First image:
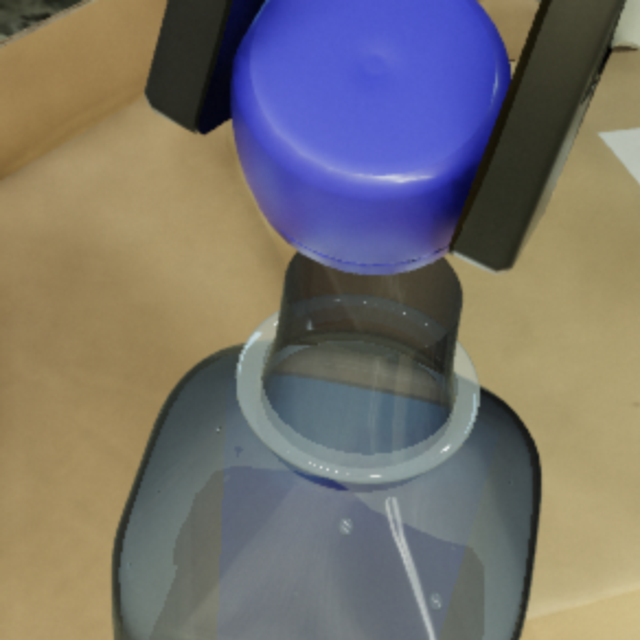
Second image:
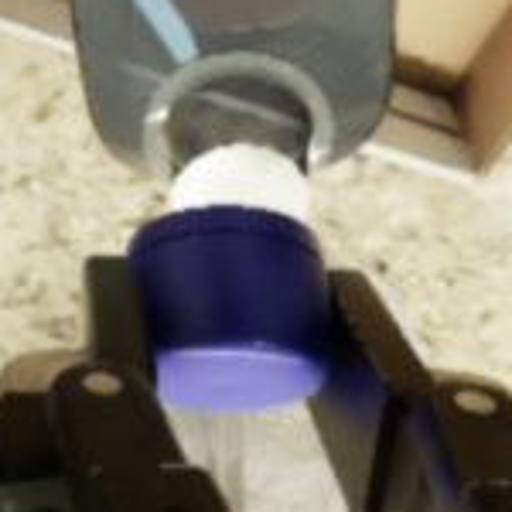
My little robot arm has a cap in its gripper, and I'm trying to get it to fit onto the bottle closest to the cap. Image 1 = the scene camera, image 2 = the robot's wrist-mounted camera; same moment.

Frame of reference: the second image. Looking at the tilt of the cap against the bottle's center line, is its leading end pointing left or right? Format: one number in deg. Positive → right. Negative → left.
1
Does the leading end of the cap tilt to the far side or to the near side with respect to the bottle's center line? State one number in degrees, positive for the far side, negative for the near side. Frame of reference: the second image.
-23
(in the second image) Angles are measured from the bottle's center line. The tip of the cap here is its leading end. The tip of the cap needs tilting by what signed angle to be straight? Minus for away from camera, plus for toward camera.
-23°
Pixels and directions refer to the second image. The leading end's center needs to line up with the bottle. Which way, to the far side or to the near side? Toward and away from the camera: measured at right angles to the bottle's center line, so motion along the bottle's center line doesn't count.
Far side
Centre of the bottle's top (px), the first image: (375, 288)
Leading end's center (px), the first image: (373, 164)
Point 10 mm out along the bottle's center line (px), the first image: (384, 229)
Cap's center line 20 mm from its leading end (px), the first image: (374, 74)
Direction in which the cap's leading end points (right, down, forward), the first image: [-0.15, 0.28, 0.95]
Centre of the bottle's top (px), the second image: (239, 201)
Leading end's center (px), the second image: (222, 247)
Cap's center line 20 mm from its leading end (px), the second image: (224, 373)
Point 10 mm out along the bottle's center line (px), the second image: (241, 241)
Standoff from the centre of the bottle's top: 16 mm
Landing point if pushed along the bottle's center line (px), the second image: (220, 183)
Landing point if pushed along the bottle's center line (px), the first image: (359, 261)
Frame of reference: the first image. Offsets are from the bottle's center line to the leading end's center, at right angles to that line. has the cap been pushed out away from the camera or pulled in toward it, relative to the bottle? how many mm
pushed out away from the camera, 4 mm
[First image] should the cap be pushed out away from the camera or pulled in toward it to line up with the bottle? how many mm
pulled in toward the camera, 4 mm
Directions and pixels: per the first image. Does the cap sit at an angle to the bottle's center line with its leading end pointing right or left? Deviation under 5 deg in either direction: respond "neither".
neither
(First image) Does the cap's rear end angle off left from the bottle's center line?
Yes
